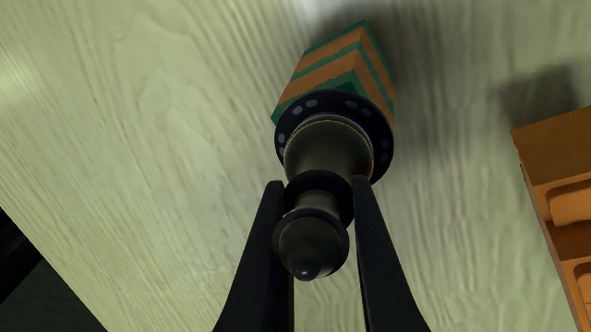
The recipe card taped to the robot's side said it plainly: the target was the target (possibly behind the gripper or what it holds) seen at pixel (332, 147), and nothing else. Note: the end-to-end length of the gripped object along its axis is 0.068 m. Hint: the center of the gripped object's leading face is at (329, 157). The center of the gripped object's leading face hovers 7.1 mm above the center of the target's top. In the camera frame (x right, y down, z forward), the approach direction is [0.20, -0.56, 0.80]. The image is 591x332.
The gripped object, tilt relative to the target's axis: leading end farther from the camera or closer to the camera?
farther
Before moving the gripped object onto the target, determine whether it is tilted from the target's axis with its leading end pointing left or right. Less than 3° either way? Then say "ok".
ok
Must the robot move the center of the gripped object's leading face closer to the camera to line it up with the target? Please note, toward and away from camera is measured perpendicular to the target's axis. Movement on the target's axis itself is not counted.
no
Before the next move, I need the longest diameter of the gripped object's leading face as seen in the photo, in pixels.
88
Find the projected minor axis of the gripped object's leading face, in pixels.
83
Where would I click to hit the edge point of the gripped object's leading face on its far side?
(319, 196)
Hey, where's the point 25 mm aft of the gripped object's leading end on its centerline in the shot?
(323, 184)
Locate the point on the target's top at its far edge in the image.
(321, 193)
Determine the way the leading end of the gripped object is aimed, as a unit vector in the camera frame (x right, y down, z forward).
[0.14, -0.31, 0.94]
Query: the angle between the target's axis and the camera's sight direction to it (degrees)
33
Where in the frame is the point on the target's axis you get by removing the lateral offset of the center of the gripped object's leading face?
(329, 159)
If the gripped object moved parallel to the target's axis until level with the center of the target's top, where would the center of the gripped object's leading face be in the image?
(331, 145)
